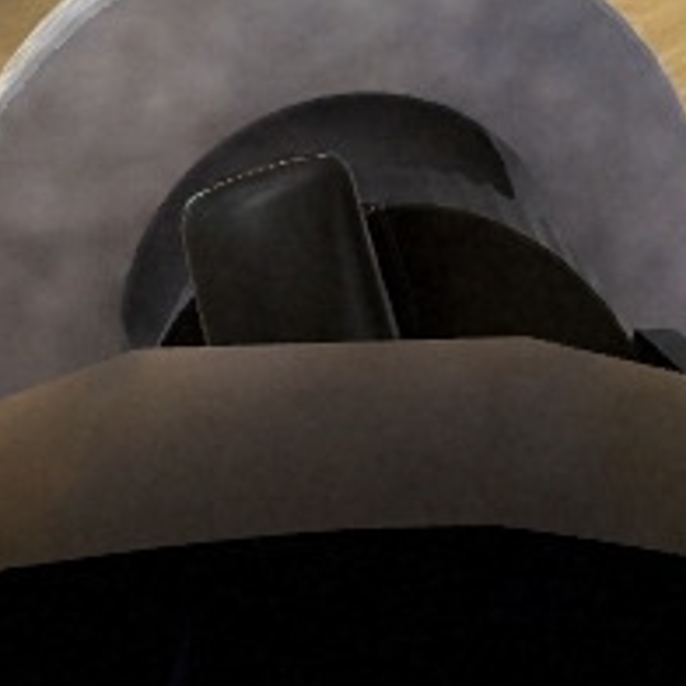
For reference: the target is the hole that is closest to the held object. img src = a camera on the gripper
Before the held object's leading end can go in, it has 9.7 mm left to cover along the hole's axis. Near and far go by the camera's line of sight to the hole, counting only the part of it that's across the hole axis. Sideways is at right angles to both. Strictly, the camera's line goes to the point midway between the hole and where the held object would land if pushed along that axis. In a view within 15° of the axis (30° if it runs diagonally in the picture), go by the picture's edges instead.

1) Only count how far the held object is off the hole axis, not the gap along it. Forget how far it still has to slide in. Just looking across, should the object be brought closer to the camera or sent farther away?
closer
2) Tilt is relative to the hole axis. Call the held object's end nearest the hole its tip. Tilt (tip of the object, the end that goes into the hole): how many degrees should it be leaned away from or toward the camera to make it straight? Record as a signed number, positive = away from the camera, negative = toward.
-13°
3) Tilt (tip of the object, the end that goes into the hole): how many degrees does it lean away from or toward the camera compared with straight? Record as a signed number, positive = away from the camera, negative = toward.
13°
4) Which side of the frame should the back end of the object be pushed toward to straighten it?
Right
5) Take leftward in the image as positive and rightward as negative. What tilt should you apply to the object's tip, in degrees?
10°
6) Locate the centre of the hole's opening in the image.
[354, 313]
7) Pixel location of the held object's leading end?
[393, 395]
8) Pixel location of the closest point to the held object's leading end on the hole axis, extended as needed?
[369, 344]
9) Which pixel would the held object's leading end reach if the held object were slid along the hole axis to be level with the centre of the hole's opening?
[377, 363]
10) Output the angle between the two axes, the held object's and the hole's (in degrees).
16°
